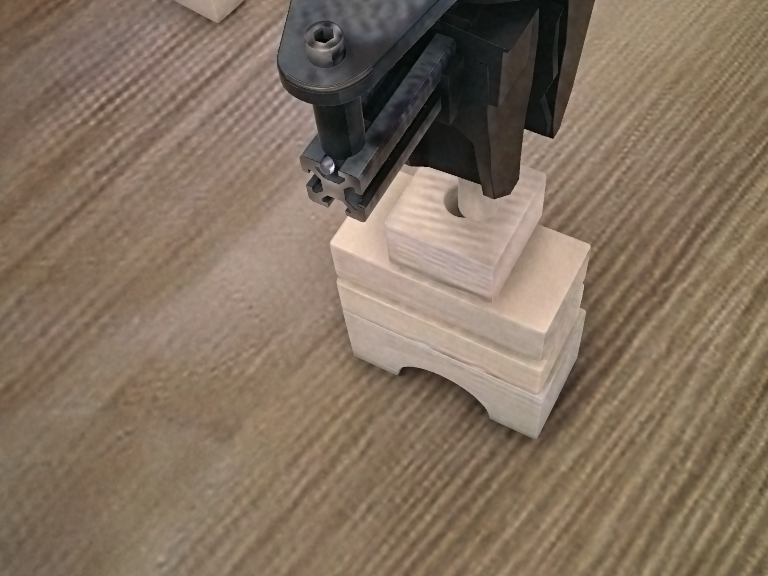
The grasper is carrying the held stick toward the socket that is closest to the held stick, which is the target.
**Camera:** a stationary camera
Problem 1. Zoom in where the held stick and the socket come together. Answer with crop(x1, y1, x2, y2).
crop(420, 160, 530, 270)
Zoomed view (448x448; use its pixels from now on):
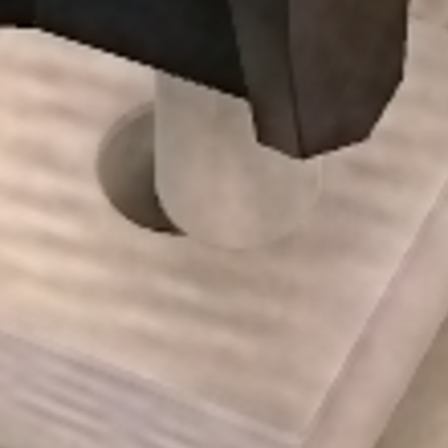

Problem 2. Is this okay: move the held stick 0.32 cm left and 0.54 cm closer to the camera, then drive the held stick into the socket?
No. That move goes the wrong way. Shift the held stick 0.32 cm left and 0.54 cm farther from the camera. Then push it straight in.
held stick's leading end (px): [237, 184]
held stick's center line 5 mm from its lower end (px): [239, 131]
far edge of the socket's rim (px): [182, 95]
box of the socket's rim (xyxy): [99, 95, 265, 228]
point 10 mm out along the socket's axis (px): [181, 54]
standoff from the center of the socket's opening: 0.51 cm
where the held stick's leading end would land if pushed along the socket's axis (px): [236, 237]
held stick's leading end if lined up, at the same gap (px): [181, 108]
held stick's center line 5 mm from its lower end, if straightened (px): [238, 130]
